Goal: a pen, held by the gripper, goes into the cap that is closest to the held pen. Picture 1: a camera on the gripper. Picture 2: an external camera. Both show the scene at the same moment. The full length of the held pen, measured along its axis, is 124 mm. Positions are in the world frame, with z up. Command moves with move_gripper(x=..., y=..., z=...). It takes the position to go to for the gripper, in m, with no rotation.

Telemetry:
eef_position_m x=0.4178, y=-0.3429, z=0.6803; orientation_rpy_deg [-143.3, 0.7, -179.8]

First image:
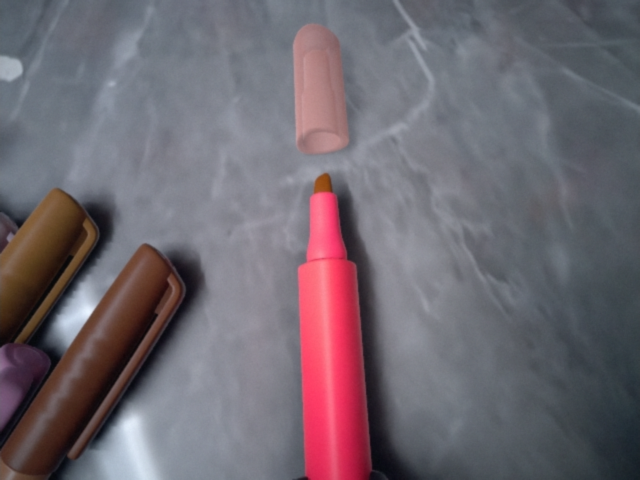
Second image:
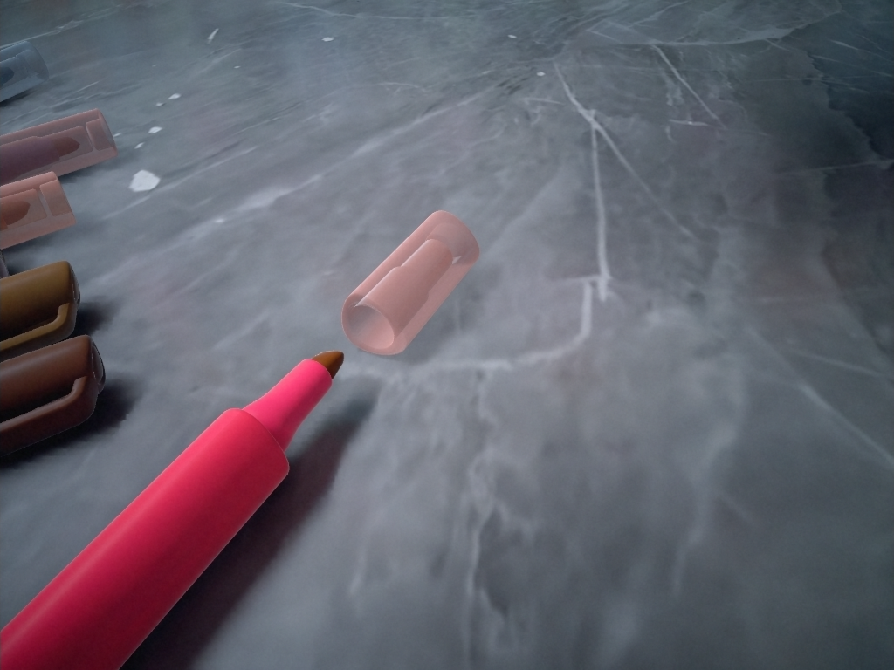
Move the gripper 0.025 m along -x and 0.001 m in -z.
move_gripper(x=0.3928, y=-0.3429, z=0.6793)
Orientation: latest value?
[-143.3, 0.7, -179.8]
